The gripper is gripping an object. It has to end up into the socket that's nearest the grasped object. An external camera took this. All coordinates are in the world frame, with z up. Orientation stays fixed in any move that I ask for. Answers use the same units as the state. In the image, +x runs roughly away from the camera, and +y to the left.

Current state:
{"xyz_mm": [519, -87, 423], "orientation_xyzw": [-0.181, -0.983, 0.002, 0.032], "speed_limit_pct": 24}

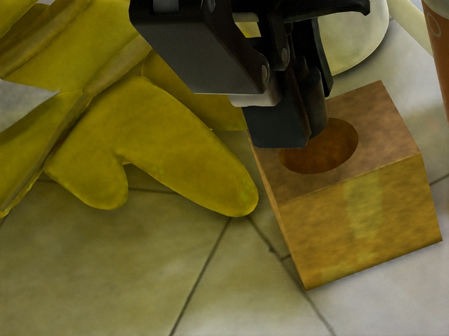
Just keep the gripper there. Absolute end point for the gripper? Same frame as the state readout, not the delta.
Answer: [519, -87, 423]

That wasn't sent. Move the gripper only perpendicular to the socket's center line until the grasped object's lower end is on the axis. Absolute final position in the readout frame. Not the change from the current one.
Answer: [522, -93, 423]
